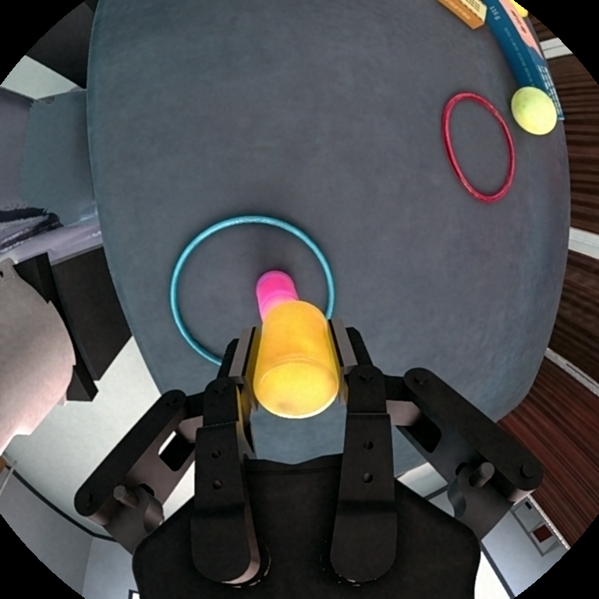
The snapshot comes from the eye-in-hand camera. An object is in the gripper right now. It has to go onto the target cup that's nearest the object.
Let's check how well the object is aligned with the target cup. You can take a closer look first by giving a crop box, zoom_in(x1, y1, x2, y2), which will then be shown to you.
zoom_in(250, 260, 400, 410)
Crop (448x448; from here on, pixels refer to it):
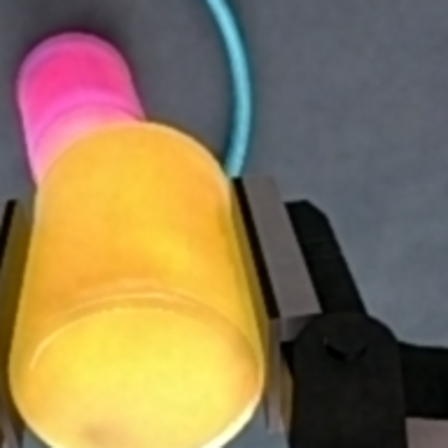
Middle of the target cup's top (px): (95, 163)
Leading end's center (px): (133, 212)
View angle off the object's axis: 28°
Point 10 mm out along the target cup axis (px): (100, 182)
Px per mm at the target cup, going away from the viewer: 4.0
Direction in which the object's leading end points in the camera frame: [-0.02, -0.36, 0.93]
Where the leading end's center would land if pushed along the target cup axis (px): (112, 154)
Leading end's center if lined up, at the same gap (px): (112, 223)
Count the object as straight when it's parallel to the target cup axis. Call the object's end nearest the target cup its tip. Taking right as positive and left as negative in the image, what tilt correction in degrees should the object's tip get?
-9°
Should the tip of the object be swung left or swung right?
It should be swung left.
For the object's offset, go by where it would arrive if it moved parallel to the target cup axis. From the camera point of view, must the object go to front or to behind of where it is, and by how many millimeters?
To behind, 1.0 mm
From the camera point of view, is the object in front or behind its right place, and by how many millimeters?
In front, 1.0 mm
